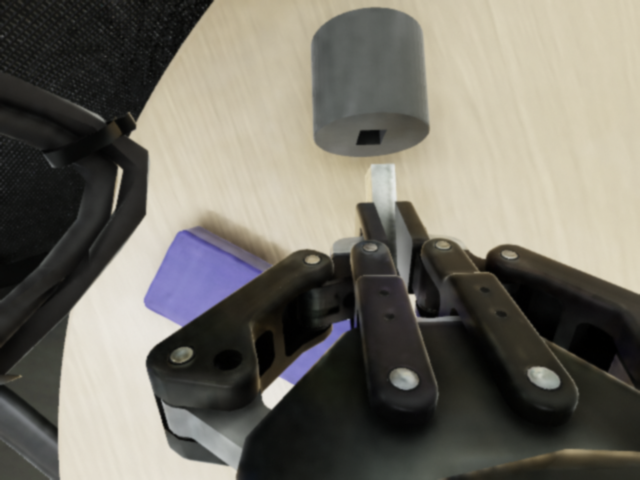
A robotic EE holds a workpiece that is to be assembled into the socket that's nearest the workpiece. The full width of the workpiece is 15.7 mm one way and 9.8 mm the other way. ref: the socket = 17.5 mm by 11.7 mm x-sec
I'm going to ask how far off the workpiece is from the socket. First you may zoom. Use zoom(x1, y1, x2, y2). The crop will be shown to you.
zoom(300, 100, 470, 270)
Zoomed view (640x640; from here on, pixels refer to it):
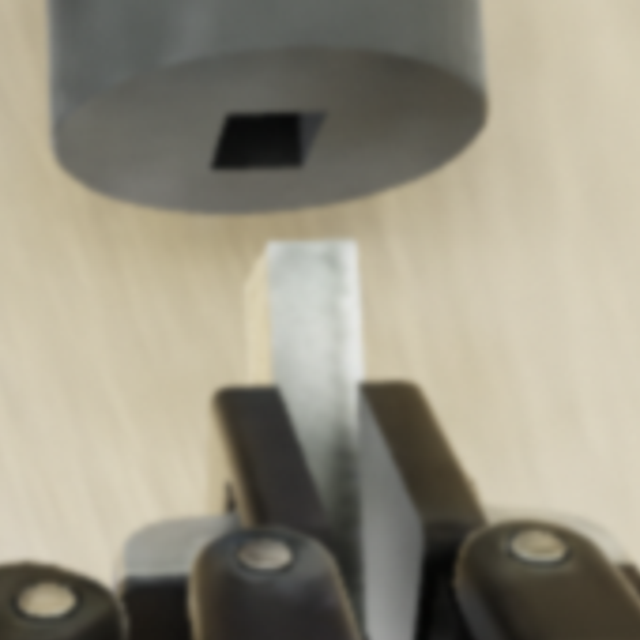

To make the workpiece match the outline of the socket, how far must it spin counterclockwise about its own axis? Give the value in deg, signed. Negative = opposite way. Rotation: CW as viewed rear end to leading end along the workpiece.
1.3

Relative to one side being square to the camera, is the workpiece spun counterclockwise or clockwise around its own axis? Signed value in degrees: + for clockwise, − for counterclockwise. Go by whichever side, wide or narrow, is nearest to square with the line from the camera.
11.7

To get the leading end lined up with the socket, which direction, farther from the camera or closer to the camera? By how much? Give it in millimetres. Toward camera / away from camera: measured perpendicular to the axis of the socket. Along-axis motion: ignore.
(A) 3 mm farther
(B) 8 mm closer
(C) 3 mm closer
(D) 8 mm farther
D

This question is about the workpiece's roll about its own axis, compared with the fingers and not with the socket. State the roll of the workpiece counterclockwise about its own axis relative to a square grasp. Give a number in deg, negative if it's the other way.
-2.2
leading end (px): [298, 260]
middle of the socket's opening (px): [266, 141]
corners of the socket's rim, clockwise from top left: [226, 113], [327, 111], [301, 168], [209, 169]
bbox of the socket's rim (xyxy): [209, 111, 327, 169]
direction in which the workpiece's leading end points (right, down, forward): [-0.02, -0.99, 0.15]
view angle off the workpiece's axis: 72.2°

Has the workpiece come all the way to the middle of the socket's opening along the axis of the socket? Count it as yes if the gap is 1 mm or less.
no
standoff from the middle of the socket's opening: 17 mm
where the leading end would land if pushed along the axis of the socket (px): [290, 113]
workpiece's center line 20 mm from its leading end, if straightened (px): [307, 433]
